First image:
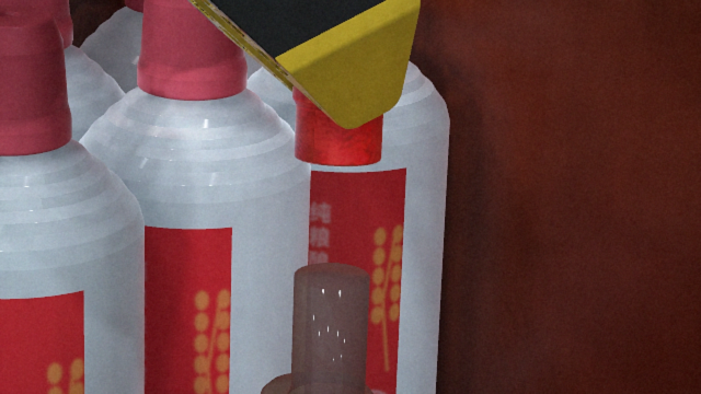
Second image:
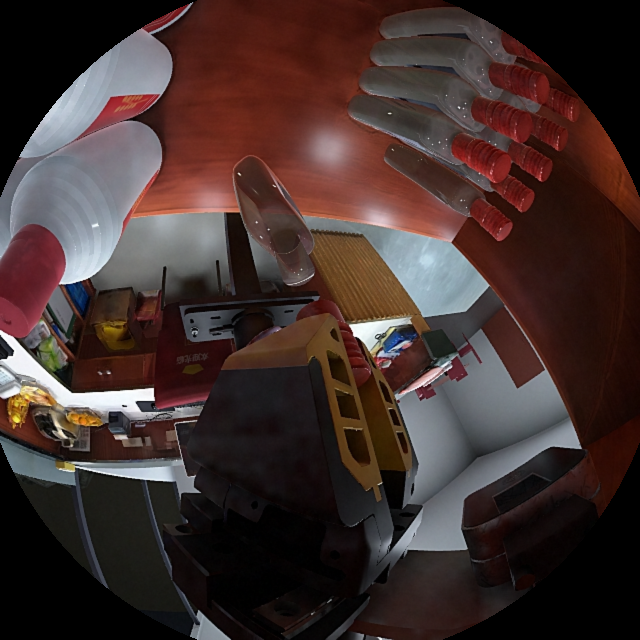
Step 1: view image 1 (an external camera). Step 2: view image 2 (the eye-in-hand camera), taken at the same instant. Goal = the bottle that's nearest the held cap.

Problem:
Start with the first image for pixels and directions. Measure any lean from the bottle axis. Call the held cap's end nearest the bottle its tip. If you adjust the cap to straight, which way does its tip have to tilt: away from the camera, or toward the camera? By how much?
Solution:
Away from the camera, 8 degrees
